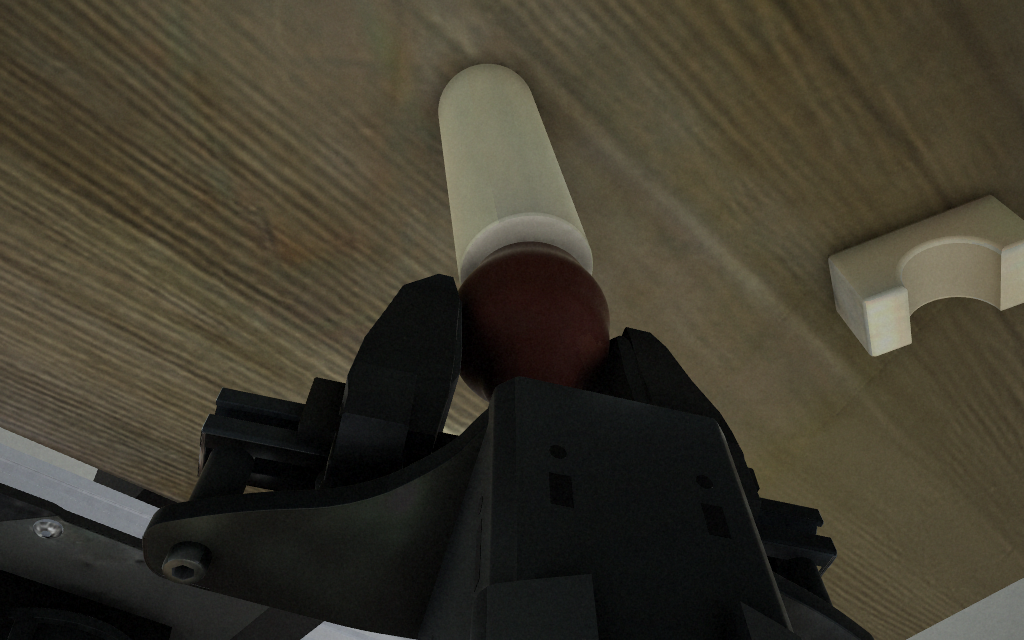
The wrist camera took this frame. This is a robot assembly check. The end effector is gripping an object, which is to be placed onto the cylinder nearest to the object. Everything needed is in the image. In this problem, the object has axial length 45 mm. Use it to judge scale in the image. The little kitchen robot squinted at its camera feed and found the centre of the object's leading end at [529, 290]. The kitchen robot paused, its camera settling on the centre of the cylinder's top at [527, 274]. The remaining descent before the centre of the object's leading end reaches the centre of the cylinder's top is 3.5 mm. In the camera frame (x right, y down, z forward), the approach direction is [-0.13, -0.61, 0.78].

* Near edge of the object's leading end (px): [517, 240]
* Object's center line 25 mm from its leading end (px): [530, 370]
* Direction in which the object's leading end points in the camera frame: [0.01, -0.63, 0.78]
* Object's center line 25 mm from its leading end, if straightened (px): [548, 367]
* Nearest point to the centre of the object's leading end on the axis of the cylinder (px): [529, 284]
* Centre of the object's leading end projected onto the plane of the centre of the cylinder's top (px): [527, 281]

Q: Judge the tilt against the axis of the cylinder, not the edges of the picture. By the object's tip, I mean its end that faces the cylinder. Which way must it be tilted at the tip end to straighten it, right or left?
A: left

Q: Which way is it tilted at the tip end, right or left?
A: right

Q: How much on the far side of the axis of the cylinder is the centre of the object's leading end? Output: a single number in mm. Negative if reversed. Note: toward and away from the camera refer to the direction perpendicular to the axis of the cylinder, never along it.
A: +1.7

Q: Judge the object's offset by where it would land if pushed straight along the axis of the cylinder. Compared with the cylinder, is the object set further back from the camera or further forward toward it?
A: Further back
